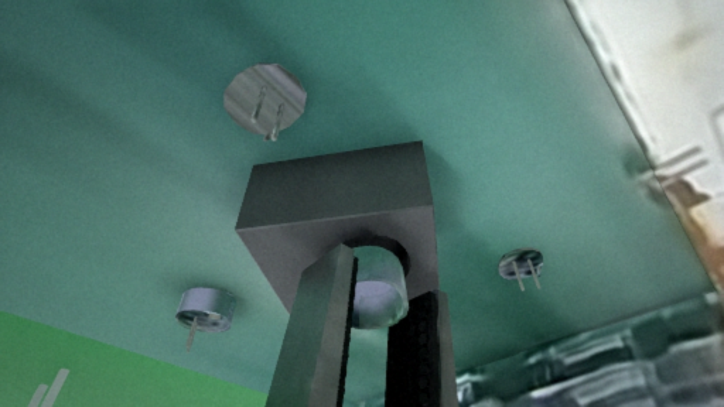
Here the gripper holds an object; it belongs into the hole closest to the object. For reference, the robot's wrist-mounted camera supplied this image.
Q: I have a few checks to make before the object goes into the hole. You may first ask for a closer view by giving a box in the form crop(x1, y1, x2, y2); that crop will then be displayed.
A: crop(280, 170, 460, 350)
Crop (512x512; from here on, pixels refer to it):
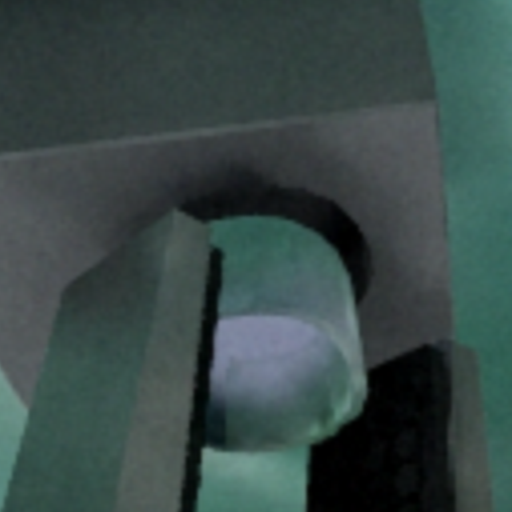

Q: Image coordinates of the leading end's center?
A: (250, 290)

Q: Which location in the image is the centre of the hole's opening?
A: (263, 264)

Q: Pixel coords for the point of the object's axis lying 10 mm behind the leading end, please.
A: (254, 363)

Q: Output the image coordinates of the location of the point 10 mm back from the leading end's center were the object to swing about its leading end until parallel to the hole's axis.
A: (251, 367)

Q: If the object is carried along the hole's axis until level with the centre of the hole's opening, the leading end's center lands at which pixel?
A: (250, 261)

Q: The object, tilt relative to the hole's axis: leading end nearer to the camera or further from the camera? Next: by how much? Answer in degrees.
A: 5 degrees further

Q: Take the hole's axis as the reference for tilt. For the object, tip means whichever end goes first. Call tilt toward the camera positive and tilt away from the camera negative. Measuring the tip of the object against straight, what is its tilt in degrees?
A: -5°

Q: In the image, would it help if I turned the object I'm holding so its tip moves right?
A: Yes

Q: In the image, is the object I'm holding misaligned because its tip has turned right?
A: No

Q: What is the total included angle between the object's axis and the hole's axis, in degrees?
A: 5
